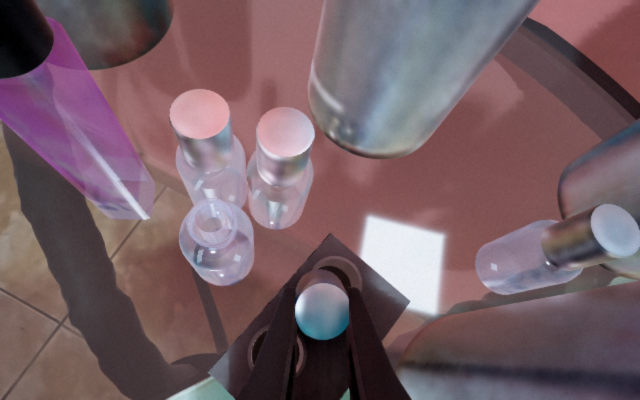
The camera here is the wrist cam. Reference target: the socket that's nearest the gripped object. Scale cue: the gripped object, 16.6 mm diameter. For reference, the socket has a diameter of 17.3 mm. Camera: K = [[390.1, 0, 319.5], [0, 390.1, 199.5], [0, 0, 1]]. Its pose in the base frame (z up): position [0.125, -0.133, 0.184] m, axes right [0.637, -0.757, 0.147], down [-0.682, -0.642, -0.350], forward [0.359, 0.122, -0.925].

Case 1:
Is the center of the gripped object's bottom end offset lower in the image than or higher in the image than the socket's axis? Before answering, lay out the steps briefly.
Leading end at (319, 293), socket at (335, 282)
Gap along the axis ≈ 4.3 mm
Pushed straight in, it lands at (317, 295)
Its miss has a component of 12.8 px down in the image
Scale that way ≈ 2.87 px/mm
Offset = 12.8 / 2.87 = 4.5 mm
=> lower

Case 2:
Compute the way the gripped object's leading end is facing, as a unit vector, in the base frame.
[0.33, 0.16, -0.93]

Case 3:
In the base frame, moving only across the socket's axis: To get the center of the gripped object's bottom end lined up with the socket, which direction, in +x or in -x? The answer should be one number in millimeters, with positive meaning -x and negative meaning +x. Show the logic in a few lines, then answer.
Move right ≈ 6.5 mm, along [0.64, -0.77, 0.00]
Move down in the image ≈ -4.5 mm, along [-0.77, -0.64, 0.00]
x: 6.5 × 0.64 + -4.5 × -0.77 = 7.6 mm
=> -7.6

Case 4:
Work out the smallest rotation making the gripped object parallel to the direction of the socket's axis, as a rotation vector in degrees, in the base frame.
[-9, 19, 0]

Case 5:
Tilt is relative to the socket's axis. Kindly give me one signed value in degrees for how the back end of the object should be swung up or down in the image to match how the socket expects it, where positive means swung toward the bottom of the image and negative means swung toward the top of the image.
-20°

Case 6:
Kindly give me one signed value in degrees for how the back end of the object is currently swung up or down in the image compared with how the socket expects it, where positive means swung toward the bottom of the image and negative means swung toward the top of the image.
+20°

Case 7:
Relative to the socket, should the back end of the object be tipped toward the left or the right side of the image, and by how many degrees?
Toward the right side, 5 degrees
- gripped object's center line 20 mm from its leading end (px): (322, 309)
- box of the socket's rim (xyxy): [311, 258, 359, 307]
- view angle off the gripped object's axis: 14°
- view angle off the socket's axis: 14°
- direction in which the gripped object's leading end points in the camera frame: [-0.05, 0.00, 1.00]
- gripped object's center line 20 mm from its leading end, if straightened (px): (329, 284)
